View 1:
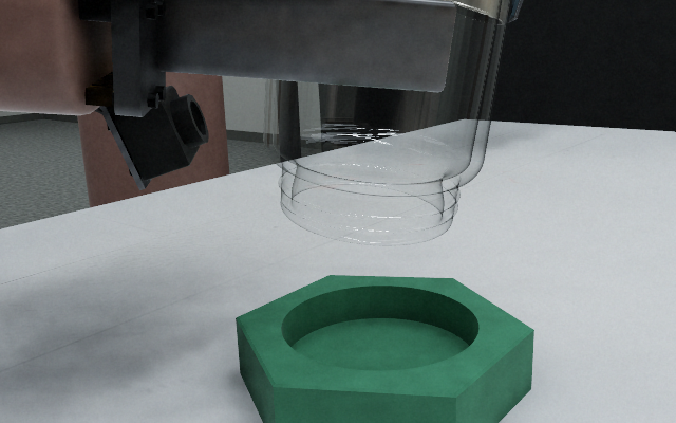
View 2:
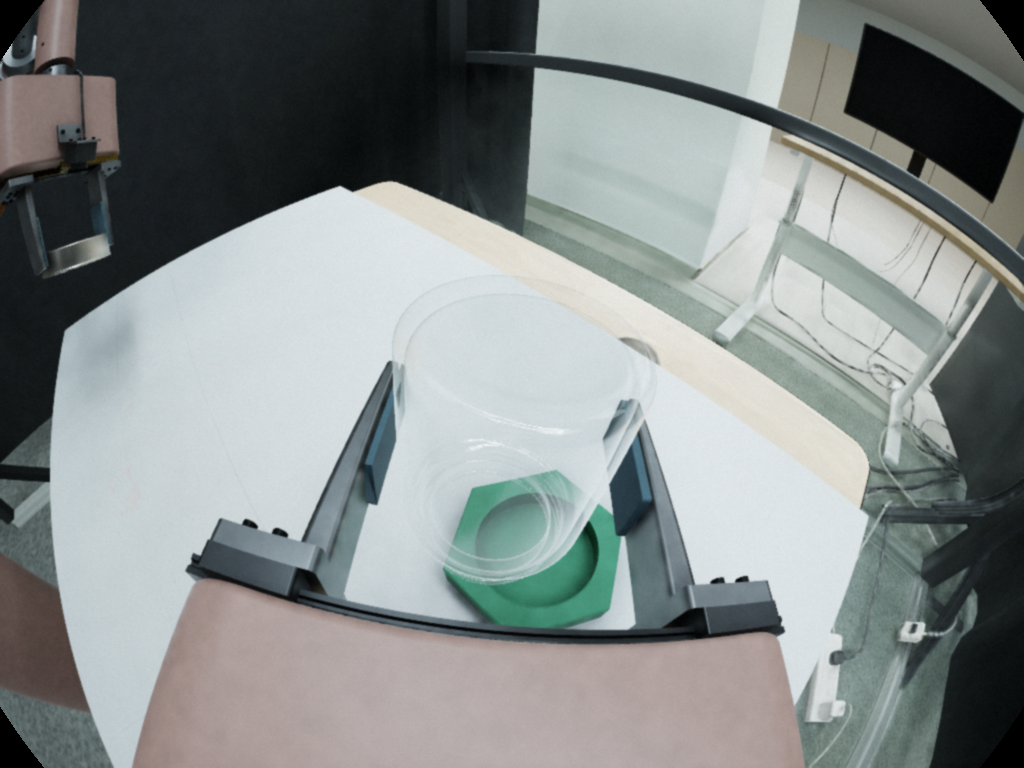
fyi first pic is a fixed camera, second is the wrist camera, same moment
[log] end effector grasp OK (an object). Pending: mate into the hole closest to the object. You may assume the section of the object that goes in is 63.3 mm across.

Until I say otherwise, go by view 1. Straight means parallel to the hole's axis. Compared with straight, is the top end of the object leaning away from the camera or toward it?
Toward
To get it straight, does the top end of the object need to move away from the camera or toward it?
Away
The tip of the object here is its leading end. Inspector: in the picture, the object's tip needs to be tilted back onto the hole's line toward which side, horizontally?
Right
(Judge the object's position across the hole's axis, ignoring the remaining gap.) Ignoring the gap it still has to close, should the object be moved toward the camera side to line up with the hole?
Yes
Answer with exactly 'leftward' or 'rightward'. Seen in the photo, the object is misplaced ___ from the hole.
leftward
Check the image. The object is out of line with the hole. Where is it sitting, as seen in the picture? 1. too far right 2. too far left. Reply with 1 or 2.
2
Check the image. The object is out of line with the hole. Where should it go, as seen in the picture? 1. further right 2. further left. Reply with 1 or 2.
1
